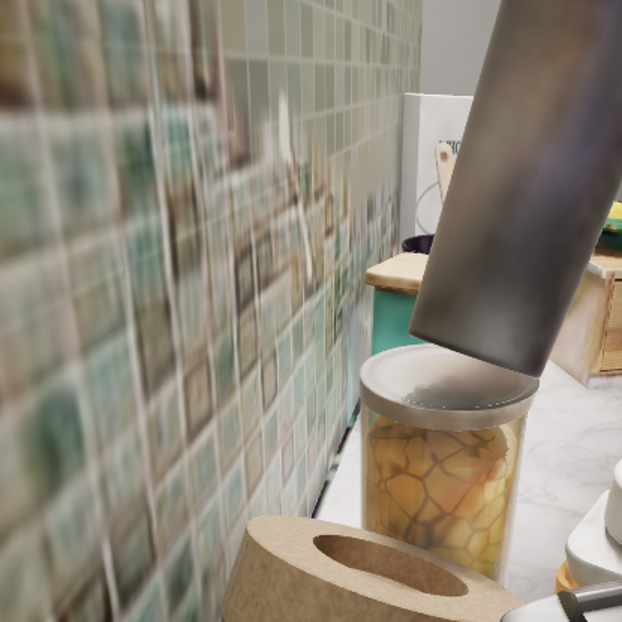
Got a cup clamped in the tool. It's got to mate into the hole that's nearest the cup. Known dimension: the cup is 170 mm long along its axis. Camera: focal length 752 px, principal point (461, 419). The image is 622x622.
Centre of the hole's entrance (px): (391, 563)
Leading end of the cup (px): (472, 357)
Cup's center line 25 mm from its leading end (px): (489, 309)
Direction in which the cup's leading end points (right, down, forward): [-0.32, 0.94, 0.08]
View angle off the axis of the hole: 78 degrees
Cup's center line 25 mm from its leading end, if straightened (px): (488, 310)
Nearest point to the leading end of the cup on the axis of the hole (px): (463, 348)
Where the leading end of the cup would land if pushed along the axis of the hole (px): (406, 555)
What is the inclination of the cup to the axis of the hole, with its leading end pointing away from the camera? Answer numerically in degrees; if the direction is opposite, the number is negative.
+5
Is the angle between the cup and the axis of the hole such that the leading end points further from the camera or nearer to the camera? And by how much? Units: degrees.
5 degrees further
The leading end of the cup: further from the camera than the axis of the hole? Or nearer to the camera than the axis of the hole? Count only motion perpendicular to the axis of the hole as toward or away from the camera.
Further
